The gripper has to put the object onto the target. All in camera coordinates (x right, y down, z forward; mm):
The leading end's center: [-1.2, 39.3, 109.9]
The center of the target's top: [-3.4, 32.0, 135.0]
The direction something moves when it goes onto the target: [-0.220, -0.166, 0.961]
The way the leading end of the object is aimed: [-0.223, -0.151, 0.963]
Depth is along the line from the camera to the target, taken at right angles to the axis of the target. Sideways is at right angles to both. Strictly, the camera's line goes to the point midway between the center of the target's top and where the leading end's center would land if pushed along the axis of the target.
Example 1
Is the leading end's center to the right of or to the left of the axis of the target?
Left
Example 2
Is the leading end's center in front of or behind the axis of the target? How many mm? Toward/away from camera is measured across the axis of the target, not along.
Behind, 1.4 mm
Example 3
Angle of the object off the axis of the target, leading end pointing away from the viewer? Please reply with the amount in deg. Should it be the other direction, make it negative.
0.7
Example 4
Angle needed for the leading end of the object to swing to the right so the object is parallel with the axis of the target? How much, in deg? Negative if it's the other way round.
0.5
